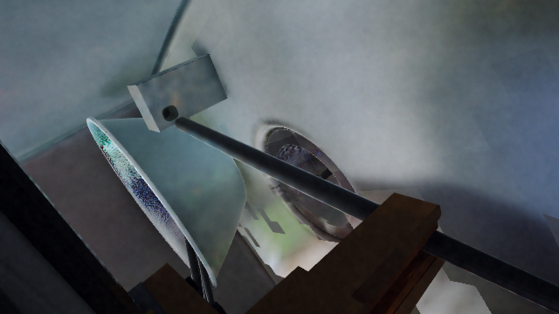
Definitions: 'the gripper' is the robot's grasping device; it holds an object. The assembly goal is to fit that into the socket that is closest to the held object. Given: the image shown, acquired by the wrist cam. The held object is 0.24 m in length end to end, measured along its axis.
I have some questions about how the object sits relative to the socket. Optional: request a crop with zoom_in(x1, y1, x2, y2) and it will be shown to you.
zoom_in(130, 60, 230, 160)
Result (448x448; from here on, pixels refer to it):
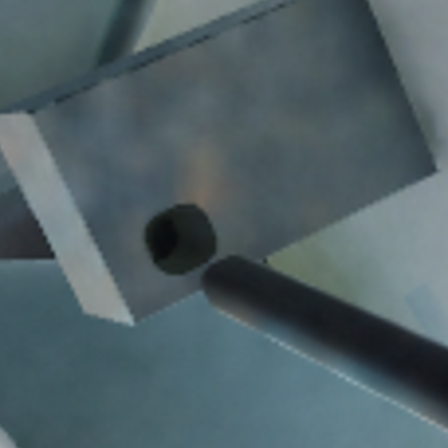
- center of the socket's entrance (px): x=181, y=239
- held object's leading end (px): x=227, y=281
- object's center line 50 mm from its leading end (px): x=371, y=348
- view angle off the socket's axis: 19 deg
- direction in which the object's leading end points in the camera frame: [-0.56, -0.24, 0.79]
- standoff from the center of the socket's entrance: 27.9 mm
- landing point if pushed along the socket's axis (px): x=165, y=271
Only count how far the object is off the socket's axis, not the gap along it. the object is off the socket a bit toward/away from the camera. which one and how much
toward, 1.9 mm
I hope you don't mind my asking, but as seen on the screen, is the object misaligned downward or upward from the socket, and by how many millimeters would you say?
Downward, 5.4 mm
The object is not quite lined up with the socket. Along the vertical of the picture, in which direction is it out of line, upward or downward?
Downward
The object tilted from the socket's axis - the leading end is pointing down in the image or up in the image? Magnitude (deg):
up, 6 deg
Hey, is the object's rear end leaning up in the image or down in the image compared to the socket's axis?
down
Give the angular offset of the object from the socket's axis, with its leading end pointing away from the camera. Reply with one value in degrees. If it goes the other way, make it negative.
-1
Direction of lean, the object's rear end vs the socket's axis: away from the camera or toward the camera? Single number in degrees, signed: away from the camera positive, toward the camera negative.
1
